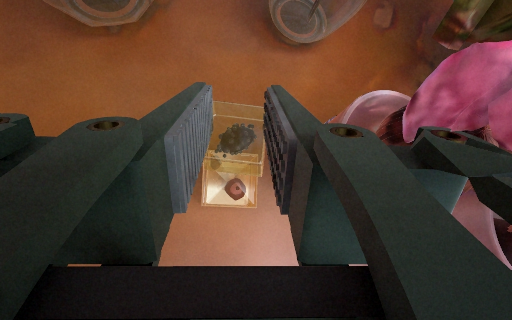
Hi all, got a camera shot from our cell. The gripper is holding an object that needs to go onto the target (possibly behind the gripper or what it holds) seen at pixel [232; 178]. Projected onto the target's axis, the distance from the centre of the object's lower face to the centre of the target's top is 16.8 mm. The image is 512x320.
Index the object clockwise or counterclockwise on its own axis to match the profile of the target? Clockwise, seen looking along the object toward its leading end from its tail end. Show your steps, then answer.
Across its leading end, its midline runs from (208, 141) to (265, 147)
Matched to the target, that would run from (208, 143) to (265, 145)
So it's rolled about 6° clockwise
Answer: Counterclockwise
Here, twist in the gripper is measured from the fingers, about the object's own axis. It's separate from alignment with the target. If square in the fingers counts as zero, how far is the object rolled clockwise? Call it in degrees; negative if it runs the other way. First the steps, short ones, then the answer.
Across its leading end, its midline runs from (208, 141) to (265, 147)
Square in the fingers, that would run from (208, 143) to (265, 145)
So it's rolled about 6° clockwise
Answer: 6
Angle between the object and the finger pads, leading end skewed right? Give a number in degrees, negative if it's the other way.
0
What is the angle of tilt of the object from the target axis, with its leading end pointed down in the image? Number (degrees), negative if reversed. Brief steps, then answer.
Leading end at (236, 144)
10 mm back along its center line: (236, 136)
If it were straight, that would be at (240, 139)
The difference has a component of 2.8 px up in the image
At about 2.01 px/mm, that's 2.8 / 2.01 = 1.4 mm
Its tail end leans asin(1.4 / 10) = 8° that way, so its leading end points down in the image
Answer: 8
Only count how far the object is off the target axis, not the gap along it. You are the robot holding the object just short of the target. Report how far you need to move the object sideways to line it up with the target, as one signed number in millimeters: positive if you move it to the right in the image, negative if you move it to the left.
+0.9 mm
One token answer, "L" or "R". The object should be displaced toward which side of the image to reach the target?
R
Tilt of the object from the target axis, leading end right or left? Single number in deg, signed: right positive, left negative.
11
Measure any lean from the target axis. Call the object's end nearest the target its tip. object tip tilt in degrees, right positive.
11
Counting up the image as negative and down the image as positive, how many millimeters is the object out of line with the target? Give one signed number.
-15.6 mm
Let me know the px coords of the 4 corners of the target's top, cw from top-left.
(208, 149), (258, 153), (257, 208), (203, 206)
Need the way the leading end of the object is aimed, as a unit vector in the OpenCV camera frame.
[-0.06, 0.34, 0.94]
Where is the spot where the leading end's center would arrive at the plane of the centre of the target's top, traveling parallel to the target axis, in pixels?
(231, 152)
